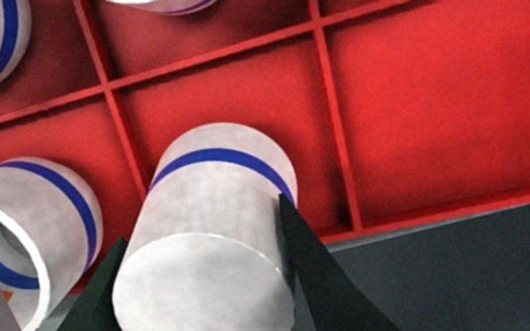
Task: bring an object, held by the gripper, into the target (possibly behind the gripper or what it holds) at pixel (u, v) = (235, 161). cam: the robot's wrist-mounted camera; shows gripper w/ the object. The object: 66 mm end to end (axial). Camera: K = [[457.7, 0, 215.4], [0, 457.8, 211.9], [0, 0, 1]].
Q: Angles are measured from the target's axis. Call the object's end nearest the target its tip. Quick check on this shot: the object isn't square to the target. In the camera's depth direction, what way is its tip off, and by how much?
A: Toward the camera, 8°

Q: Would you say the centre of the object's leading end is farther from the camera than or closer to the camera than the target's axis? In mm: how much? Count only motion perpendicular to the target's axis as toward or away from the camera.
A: 9.3 mm farther

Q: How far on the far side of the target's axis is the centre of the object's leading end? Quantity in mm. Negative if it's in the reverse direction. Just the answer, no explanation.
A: 9.3

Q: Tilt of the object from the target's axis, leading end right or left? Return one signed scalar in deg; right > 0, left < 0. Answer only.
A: -4

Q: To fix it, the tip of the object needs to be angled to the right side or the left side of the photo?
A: It needs to be angled to the right side.

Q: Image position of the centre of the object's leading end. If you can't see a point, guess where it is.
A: (224, 191)

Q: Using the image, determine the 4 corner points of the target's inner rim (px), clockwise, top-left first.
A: (110, 89), (314, 28), (354, 231), (171, 268)

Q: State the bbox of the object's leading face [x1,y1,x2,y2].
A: [154, 122, 296, 250]

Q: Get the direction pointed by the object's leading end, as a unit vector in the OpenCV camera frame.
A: [0.10, -0.48, 0.87]

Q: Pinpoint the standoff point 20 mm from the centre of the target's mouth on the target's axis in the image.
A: (230, 176)

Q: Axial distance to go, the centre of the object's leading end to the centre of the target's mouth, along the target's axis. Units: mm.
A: Can't tell exactly when looking along the axis: about 0 to 16 mm. A side view would help.

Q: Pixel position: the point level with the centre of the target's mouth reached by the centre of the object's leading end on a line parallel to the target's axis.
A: (227, 184)

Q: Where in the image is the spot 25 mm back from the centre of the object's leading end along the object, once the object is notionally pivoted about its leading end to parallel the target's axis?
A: (216, 215)

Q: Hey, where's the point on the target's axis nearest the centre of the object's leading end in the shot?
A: (233, 168)

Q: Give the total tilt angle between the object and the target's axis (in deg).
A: 9
